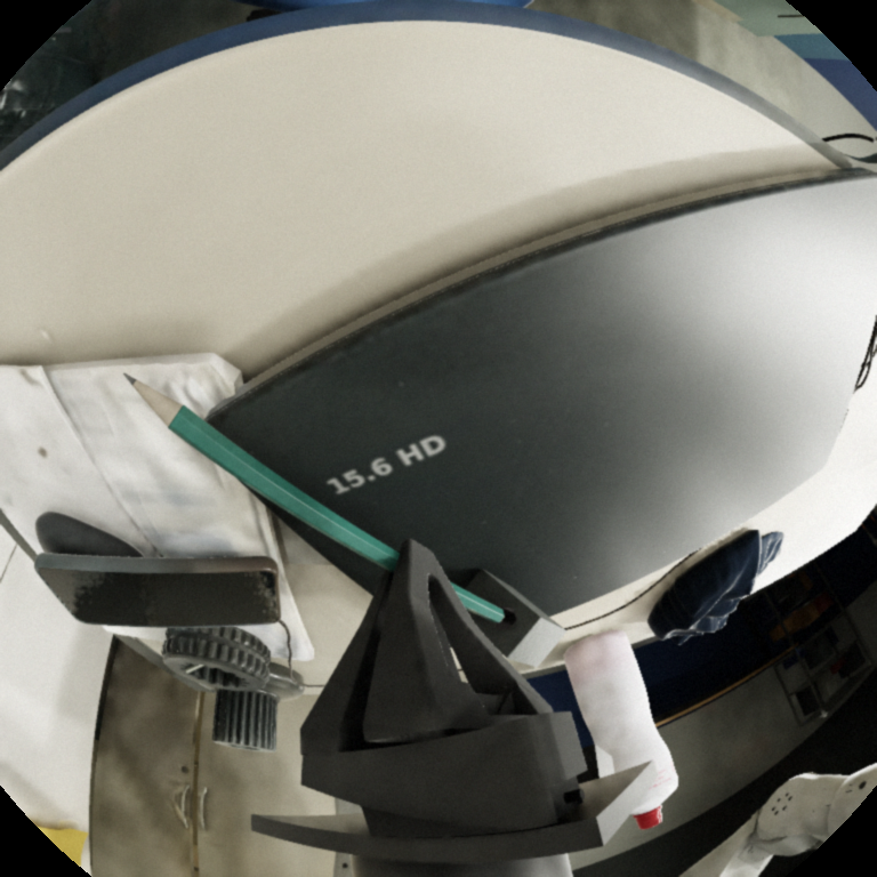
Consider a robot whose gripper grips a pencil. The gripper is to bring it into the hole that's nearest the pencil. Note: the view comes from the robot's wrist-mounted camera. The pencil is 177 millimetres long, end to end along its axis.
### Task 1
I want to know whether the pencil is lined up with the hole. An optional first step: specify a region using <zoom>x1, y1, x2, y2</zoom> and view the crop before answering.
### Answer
<zoom>420, 540, 540, 660</zoom>
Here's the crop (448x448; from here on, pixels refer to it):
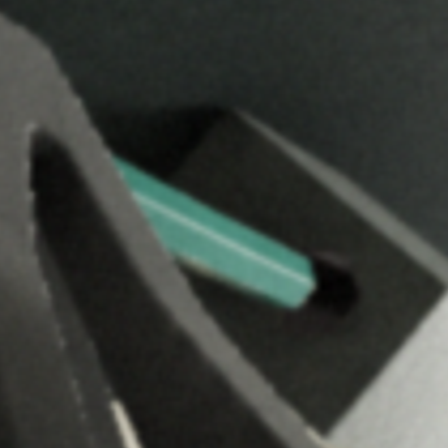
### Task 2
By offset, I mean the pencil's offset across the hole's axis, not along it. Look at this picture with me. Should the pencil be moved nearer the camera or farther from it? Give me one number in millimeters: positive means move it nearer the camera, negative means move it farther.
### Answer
-1.9 mm
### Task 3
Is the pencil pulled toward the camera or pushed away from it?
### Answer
pulled
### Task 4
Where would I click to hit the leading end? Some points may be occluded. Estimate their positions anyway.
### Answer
(293, 283)
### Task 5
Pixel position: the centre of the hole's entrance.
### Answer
(316, 292)
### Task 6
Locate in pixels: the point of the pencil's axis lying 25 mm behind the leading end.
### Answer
(187, 232)
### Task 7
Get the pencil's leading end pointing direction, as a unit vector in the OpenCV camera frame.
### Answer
[0.60, 0.57, 0.56]
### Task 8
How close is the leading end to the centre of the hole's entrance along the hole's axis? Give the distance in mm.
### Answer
8.9 mm
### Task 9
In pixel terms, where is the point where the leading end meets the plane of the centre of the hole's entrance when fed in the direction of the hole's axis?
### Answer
(326, 299)
